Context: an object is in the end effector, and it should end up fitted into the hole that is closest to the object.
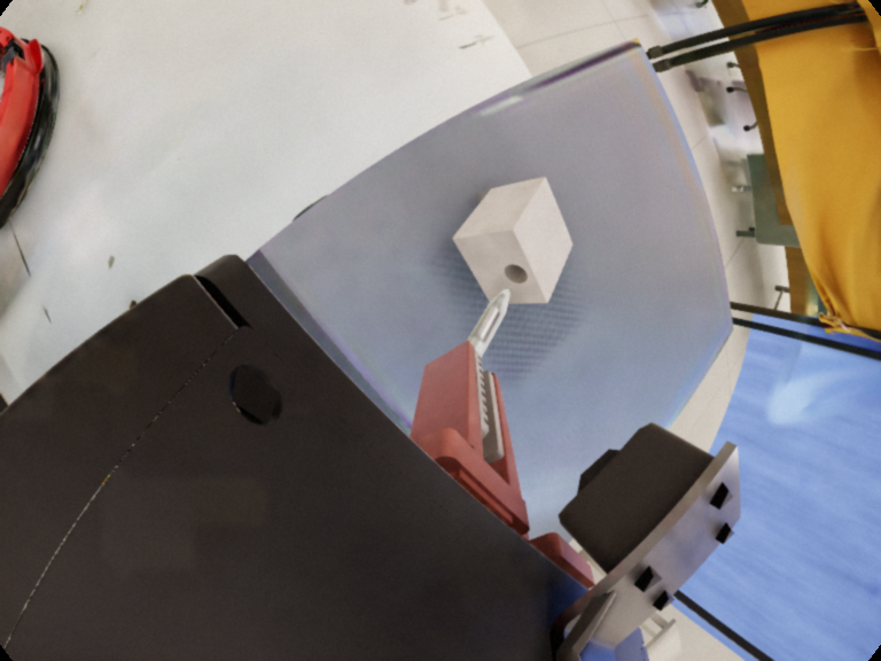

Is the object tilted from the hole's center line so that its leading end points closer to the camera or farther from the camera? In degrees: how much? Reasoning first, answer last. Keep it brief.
Leading end at (507, 289)
30 mm back along its center line: (481, 335)
If it were straight, that would be at (479, 340)
The difference has a component of 4.3 px closer to the camera
At about 1.3 px/mm, that's 4.3 / 1.3 = 3.3 mm
Its back end leans asin(3.3 / 30) = 6° that way, so its leading end points farther from the camera
Final answer: farther, 6°
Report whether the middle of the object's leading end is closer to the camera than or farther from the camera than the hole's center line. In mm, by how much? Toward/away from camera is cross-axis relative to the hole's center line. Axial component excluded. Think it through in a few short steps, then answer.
Leading end at (507, 289), hole at (515, 274)
Gap along the axis ≈ 5.6 mm
Pushed straight in, it lands at (512, 281)
Its miss has a component of 8.2 px farther from the camera
Scale that way ≈ 1.47 px/mm
Offset = 8.2 / 1.47 = 5.6 mm
Final answer: farther, 5.6 mm
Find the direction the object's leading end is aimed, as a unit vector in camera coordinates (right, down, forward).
[0.46, -0.67, 0.58]
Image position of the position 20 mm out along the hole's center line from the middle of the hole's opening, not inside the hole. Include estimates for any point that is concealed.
(498, 305)
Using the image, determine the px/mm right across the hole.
2.3
